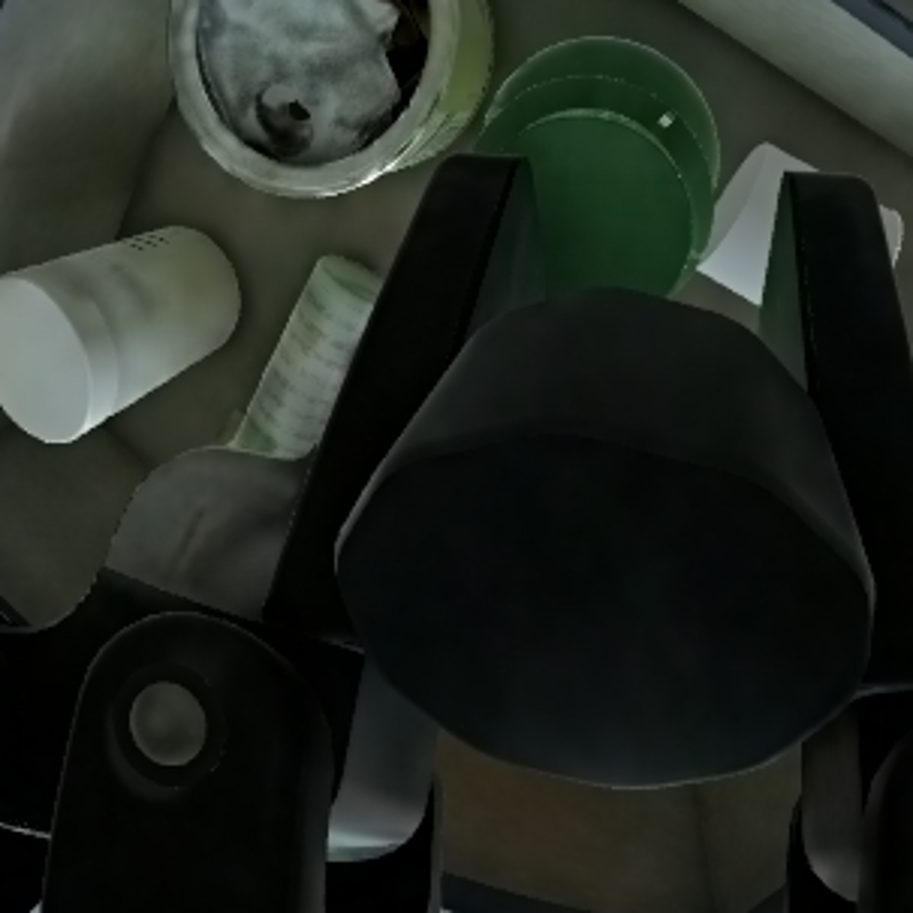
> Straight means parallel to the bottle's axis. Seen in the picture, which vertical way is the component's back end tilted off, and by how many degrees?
Down, 6°

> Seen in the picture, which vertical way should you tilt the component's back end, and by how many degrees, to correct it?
Up, 6°

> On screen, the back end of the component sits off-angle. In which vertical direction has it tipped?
Down

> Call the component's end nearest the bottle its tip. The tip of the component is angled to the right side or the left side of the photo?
It is angled to the right side.

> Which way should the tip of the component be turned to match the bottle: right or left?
Left

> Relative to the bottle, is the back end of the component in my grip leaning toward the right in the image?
No

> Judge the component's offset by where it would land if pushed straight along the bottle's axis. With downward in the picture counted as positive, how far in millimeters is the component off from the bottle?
+9.3 mm

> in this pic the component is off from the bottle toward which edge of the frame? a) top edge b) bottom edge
b

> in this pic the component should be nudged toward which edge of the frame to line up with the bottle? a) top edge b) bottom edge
a

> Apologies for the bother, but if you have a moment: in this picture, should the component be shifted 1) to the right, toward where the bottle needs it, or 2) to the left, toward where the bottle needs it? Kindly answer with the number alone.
2

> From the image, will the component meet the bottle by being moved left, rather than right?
Yes

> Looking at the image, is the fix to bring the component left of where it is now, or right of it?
The fix is to bring it left.
